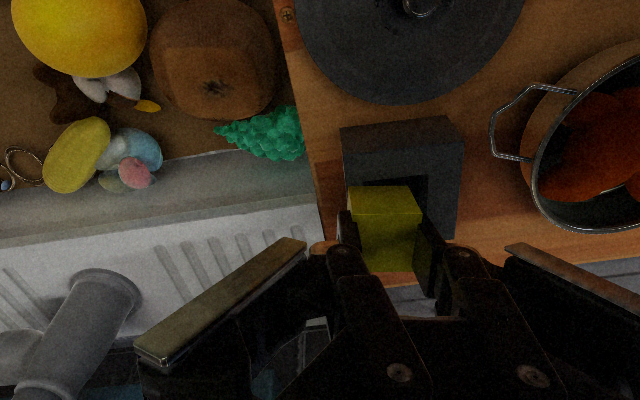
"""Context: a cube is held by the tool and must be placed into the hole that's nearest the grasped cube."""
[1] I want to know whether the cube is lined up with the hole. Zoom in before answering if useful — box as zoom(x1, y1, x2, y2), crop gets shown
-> zoom(280, 70, 470, 260)
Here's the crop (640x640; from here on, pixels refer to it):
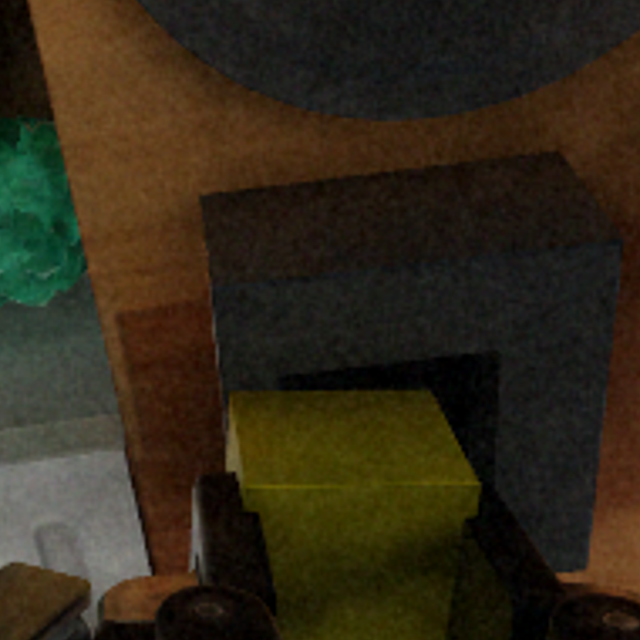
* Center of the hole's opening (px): (389, 454)
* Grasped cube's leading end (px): (323, 480)
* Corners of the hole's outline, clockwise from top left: (277, 376), (500, 350), (492, 525), (289, 546)
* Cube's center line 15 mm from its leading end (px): (339, 533)
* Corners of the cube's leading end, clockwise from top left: (228, 390), (431, 389), (411, 565), (223, 566)
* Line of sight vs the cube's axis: 29.9 degrees
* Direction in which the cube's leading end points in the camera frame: [0.00, -0.45, 0.89]
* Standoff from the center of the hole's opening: 3 mm
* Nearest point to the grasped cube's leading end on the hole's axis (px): (393, 466)
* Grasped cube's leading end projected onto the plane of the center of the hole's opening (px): (321, 468)

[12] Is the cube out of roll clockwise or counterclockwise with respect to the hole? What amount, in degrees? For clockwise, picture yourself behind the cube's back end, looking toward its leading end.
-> Clockwise, 7.1 degrees

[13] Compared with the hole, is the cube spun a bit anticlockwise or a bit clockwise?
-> clockwise

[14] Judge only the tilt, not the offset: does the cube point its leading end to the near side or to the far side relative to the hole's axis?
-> Far side

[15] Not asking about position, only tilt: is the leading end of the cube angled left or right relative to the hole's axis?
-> Left

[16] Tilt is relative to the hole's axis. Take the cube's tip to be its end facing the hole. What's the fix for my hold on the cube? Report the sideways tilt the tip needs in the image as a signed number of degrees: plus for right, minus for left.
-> 2.2°

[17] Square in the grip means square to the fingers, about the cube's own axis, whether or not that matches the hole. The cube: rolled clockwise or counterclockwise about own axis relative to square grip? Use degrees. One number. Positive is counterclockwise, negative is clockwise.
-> 1.6
